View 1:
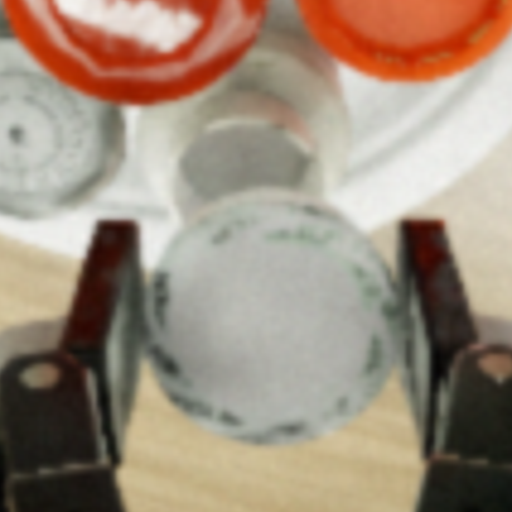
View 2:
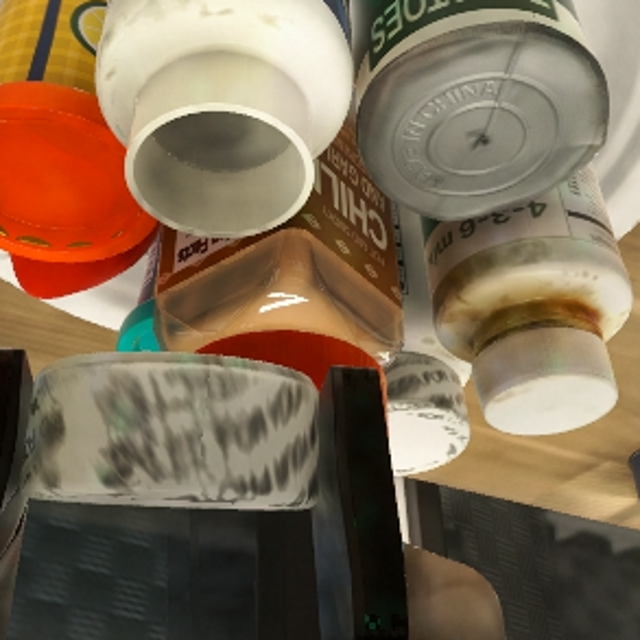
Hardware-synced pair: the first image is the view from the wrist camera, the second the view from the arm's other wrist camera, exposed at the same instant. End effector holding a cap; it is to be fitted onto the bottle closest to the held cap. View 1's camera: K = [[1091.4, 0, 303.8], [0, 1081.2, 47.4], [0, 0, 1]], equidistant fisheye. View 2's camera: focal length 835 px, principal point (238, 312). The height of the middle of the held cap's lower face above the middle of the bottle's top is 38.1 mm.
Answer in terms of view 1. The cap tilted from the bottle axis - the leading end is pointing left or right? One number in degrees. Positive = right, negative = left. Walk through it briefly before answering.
Leading end at (269, 299)
10 mm back along its center line: (269, 315)
If it were straight, that would be at (270, 335)
The difference has a component of 0.6 px left
At about 6.47 px/mm, that's 0.6 / 6.47 = 0.1 mm
Its tail end leans asin(0.1 / 10) = 1° that way, so its leading end points right
Answer: 1
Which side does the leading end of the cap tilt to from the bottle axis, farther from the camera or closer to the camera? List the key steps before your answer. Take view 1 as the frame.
If it were straight, the cap would be seen about 35° from end-on
It's seen about 15° from end-on
Its tail end leans 35 - 15 = 20° closer to the camera, so its leading end points farther from the camera
Answer: Farther
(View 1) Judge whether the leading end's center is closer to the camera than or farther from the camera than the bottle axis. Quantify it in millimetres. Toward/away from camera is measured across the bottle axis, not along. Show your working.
View 1: leading end at (269, 299), bottle at (243, 189)
View 2: leading end at (179, 376), bottle at (219, 177)
Let g be the gap along the axis, d the offset away from view 1's camera, and s the offset to the right in view 1
s ≈ 4.2 mm
In view 1 it looks 18.1 mm out along the axis: 0.48 g + 0.88 d - 0.02 s = 18.1
In view 2 it looks 27.5 mm out along the axis: 0.72 g - 0.69 d - 0.03 s = 27.5
Solving: g = 38.2 mm, d = -0.2 mm
Answer: Closer, 0.2 mm
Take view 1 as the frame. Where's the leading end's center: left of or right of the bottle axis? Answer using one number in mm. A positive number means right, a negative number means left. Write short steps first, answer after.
Leading end at (269, 299), bottle at (243, 189)
Gap along the axis ≈ 38.1 mm
Pushed straight on, it lands at (265, 188)
Its miss has a component of 21.7 px right
Scale that way ≈ 5.16 px/mm
Offset = 21.7 / 5.16 = 4.2 mm
Answer: 4.2
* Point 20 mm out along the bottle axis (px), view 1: (243, 243)
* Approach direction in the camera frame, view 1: [-0.05, -0.36, 0.93]
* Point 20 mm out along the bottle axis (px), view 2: (214, 274)
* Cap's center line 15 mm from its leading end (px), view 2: (172, 487)
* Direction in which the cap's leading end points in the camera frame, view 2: [0.04, -0.97, 0.26]
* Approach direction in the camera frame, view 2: [0.02, -0.82, 0.57]
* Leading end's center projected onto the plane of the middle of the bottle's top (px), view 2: (193, 176)
